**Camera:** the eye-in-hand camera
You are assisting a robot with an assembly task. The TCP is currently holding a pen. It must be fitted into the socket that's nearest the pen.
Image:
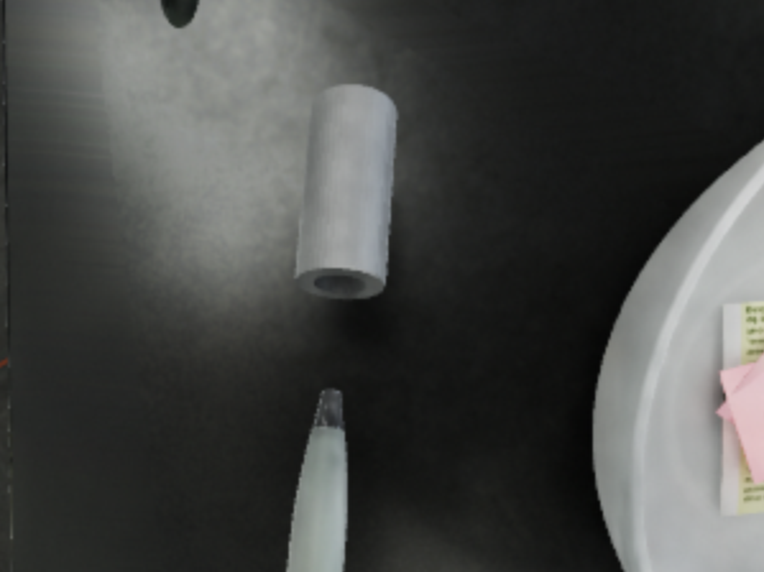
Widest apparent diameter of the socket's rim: 53 px
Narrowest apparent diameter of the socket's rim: 18 px
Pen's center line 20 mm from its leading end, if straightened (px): (324, 488)
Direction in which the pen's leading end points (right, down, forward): [0.09, -0.97, 0.24]
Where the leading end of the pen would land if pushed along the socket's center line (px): (339, 293)
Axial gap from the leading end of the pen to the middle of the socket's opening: 21.1 mm
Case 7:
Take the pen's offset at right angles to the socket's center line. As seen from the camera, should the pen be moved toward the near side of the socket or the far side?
near
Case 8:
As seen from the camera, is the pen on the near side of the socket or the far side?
far
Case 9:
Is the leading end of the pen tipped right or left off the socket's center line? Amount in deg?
1 degree right
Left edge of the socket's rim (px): (313, 282)
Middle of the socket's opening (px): (340, 284)
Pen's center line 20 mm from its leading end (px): (322, 487)
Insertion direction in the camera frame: [0.08, -0.99, 0.13]
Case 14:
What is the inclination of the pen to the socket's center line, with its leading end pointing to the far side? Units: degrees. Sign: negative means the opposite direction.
6
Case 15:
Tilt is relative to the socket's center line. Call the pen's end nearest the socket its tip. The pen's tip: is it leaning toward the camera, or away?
away
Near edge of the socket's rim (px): (340, 275)
